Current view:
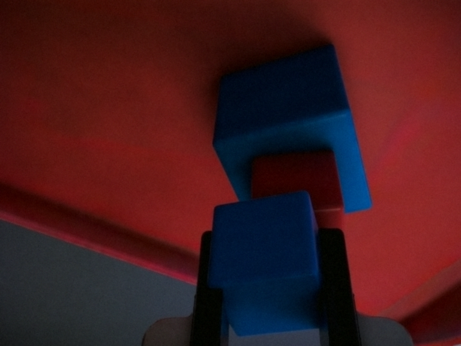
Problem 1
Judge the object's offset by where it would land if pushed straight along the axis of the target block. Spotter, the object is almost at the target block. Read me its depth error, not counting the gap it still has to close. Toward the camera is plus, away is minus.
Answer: +9 mm
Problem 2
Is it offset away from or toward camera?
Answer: Toward
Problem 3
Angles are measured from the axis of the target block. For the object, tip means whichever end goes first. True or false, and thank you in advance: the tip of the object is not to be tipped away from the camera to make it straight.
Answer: False
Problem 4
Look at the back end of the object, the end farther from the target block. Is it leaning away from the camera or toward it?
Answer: Away
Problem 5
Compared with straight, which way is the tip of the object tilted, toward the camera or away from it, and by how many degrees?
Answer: Toward the camera, 3°
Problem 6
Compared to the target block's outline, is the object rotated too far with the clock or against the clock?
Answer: against
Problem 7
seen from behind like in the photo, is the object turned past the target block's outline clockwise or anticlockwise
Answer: anticlockwise
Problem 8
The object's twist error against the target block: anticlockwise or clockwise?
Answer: The twist error is anticlockwise.
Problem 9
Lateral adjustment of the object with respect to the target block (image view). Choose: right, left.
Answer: Right
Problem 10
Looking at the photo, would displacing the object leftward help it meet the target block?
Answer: No
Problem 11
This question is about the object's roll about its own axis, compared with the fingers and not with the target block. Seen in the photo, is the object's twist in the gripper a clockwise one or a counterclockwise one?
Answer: It's a counterclockwise twist.
